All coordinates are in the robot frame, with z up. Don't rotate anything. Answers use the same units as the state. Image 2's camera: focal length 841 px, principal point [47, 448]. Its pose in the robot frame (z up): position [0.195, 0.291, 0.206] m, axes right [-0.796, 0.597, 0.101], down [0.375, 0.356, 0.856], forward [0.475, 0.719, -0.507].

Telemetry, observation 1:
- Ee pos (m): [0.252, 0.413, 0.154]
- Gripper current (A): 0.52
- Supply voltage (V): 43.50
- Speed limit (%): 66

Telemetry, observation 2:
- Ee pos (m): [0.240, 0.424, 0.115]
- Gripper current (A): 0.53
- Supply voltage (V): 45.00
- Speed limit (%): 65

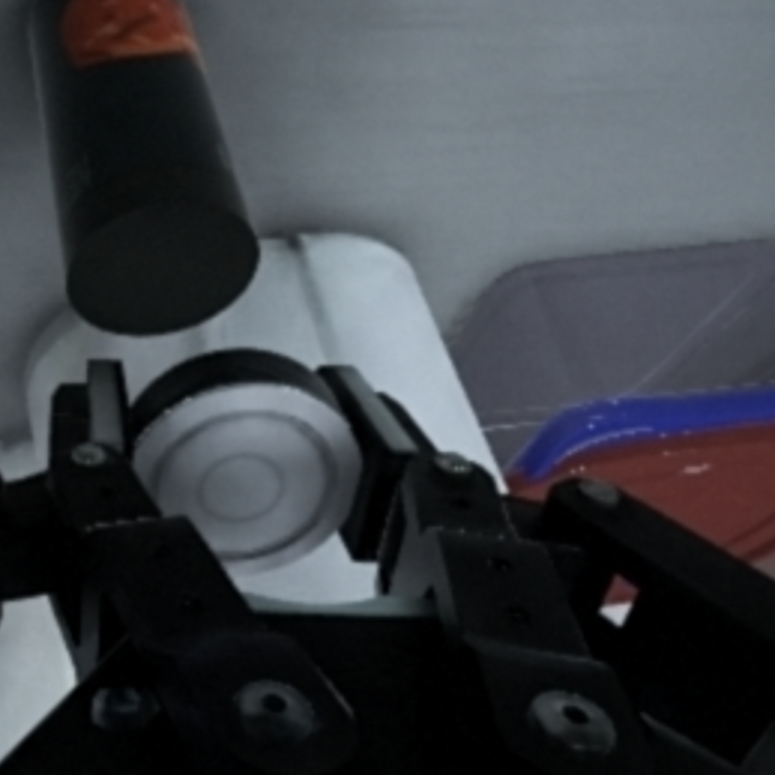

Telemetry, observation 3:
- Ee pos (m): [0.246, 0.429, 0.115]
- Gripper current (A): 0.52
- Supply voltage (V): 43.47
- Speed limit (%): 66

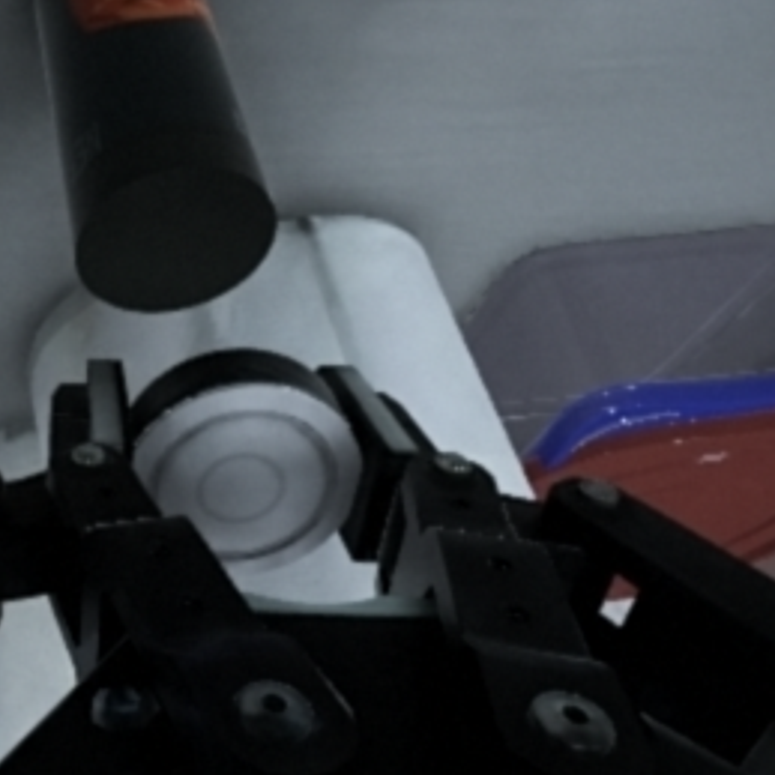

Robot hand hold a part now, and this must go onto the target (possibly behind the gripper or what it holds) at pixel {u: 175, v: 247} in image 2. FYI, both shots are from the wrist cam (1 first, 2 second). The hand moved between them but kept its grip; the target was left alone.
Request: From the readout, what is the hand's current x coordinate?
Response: 0.246 m
